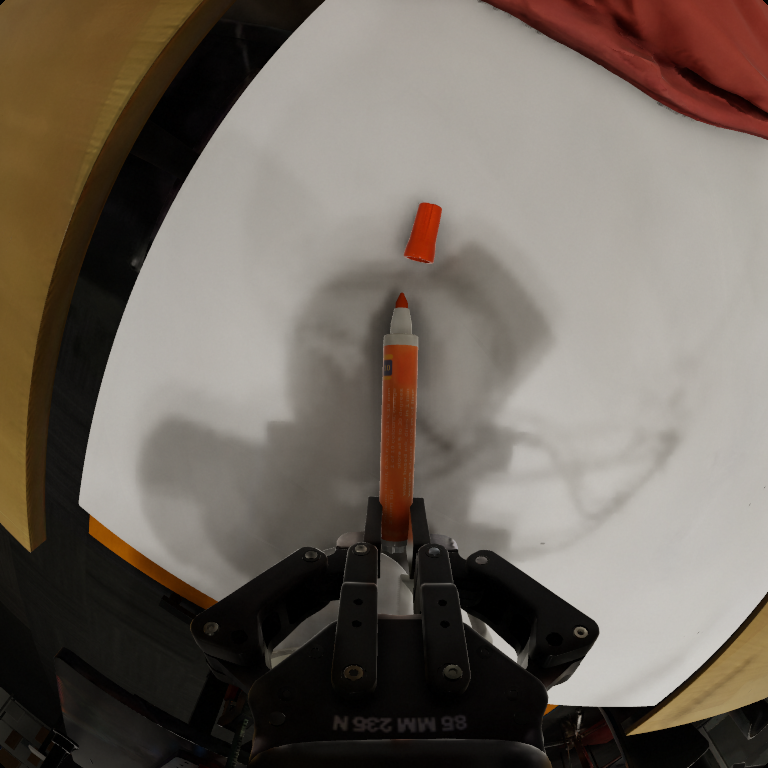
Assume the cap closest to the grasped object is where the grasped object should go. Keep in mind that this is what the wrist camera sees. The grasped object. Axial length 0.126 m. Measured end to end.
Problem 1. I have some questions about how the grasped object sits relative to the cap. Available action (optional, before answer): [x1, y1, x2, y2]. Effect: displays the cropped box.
[350, 220, 470, 340]
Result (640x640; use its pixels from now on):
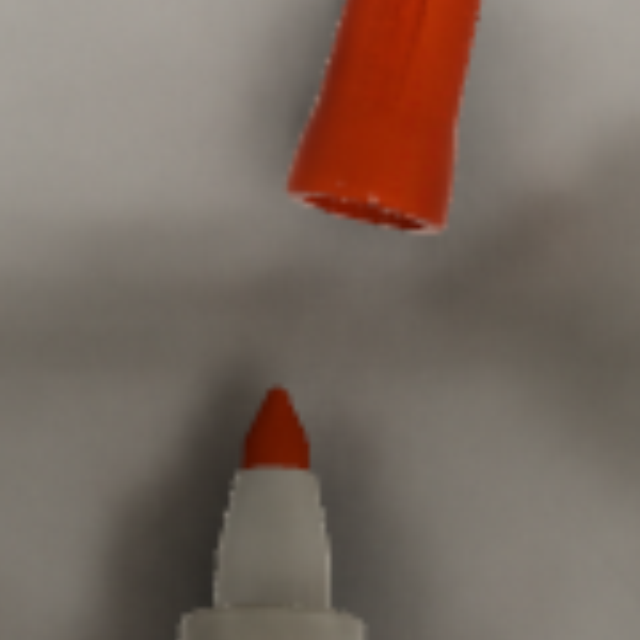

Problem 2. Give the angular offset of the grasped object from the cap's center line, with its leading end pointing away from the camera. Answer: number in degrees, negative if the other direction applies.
+15

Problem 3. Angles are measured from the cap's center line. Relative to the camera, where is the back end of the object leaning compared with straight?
Toward the camera

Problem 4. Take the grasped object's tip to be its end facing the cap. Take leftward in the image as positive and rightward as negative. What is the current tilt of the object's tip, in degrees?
12°

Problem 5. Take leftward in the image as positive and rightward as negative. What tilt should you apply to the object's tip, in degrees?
-12°

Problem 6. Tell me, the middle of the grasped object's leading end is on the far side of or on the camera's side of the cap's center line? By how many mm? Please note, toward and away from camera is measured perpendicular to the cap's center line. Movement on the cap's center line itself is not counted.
Unclear from this view: probably between 3.0 mm to the camera's side and 14.0 mm to the far side. A closer look or another angle would help.

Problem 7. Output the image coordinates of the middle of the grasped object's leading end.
(277, 385)

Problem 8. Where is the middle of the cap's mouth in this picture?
(363, 212)

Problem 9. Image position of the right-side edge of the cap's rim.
(424, 227)

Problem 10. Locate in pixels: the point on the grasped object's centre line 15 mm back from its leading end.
(274, 546)

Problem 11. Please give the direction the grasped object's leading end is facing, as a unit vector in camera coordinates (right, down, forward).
[0.03, -1.00, 0.04]

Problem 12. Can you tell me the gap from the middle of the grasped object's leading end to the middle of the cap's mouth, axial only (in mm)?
17.0

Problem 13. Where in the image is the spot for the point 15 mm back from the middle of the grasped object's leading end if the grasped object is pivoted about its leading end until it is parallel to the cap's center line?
(239, 544)

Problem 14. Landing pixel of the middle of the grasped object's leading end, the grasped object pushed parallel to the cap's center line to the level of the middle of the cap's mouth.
(320, 205)
